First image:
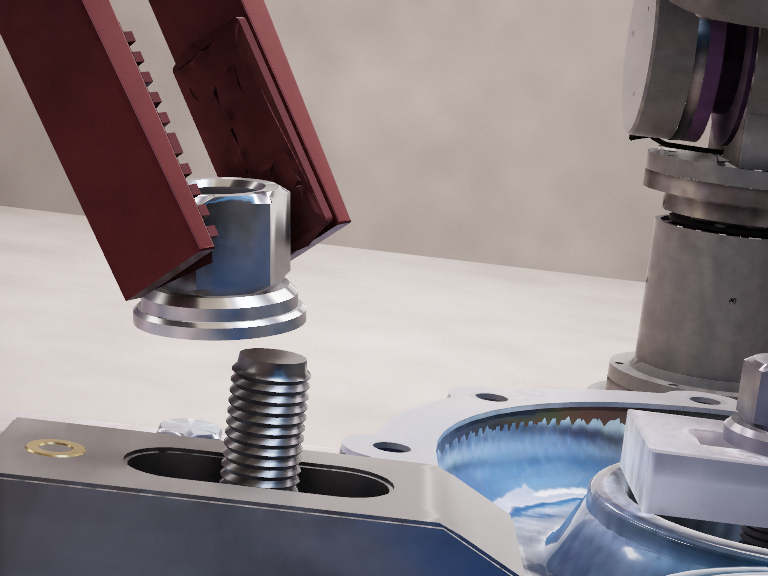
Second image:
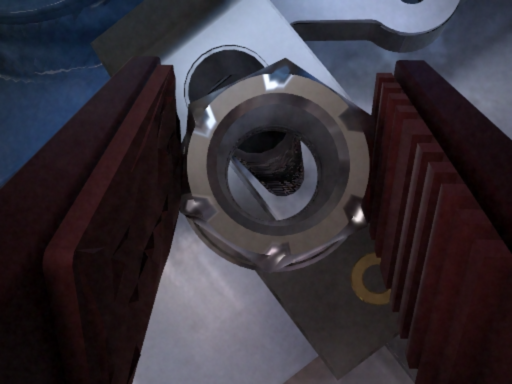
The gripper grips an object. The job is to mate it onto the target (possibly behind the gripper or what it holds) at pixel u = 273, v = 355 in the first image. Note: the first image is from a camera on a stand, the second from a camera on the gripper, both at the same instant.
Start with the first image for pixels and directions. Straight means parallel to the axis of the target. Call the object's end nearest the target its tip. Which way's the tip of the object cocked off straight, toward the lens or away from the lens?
Away

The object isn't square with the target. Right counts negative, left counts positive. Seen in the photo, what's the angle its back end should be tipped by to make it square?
-6.6°

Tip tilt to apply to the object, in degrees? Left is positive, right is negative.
+6.6°

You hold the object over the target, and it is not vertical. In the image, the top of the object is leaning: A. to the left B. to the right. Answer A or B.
A

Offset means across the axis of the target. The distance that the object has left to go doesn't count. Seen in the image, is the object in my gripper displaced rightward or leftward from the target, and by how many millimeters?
Leftward, 10.5 mm

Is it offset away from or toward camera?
Away

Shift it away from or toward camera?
Toward

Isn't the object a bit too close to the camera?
No
